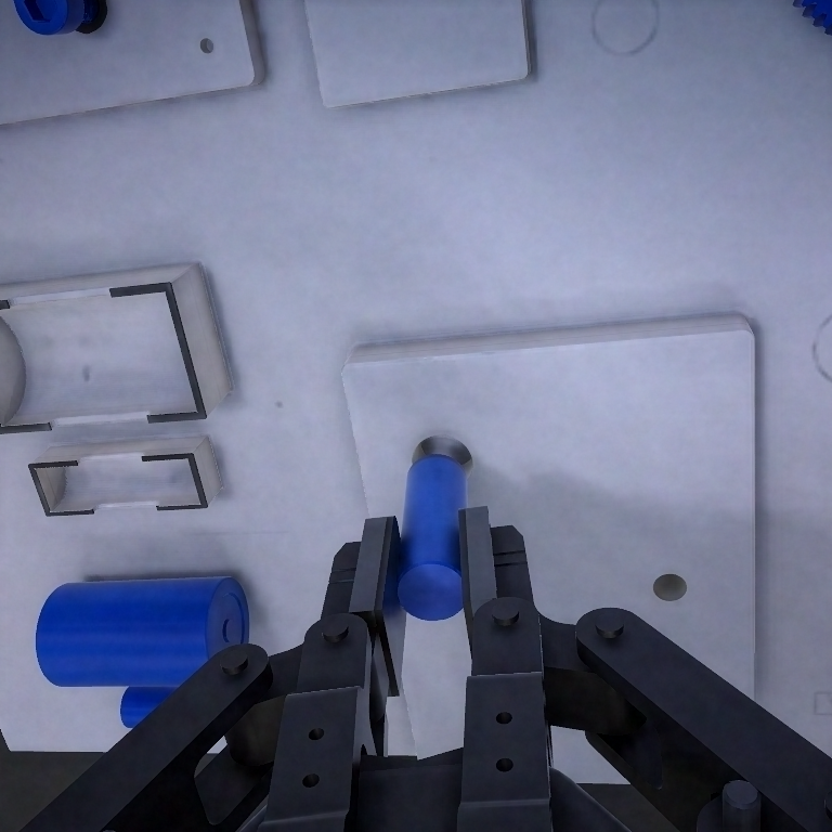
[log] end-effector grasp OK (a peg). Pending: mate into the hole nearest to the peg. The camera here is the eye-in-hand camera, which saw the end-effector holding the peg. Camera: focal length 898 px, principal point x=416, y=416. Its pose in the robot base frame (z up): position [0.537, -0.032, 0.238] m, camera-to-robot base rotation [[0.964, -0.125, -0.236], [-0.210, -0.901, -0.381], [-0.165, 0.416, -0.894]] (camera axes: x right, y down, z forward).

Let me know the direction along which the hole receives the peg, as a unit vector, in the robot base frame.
[0.00, 0.00, -1.00]

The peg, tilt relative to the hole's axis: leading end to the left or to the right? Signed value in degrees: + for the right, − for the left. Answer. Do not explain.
-7

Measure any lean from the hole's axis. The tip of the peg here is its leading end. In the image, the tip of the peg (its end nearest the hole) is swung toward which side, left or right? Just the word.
left

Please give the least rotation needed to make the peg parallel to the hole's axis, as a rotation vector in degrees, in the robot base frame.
[-2, -7, 0]

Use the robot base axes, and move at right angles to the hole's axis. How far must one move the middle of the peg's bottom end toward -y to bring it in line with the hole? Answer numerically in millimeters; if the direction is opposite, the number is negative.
-0.1

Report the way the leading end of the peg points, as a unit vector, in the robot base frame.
[-0.12, 0.04, -0.99]

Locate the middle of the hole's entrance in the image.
x=442, y=463

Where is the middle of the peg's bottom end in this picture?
x=436, y=479

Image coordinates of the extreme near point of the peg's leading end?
x=444, y=454

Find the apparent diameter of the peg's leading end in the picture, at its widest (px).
60 px

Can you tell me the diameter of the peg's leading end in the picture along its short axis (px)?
52 px

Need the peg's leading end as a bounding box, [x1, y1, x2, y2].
[406, 453, 466, 505]

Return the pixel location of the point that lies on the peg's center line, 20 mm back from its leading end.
x=435, y=519

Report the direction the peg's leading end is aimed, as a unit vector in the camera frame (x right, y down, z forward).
[0.04, -0.43, 0.90]

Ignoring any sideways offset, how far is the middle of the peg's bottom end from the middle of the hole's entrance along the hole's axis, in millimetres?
9.3 mm

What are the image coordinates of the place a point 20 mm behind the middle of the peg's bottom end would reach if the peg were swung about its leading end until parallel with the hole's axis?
x=425, y=518

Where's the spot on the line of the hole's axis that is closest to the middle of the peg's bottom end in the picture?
x=437, y=479

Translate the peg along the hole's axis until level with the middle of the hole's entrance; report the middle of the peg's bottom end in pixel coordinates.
x=441, y=463
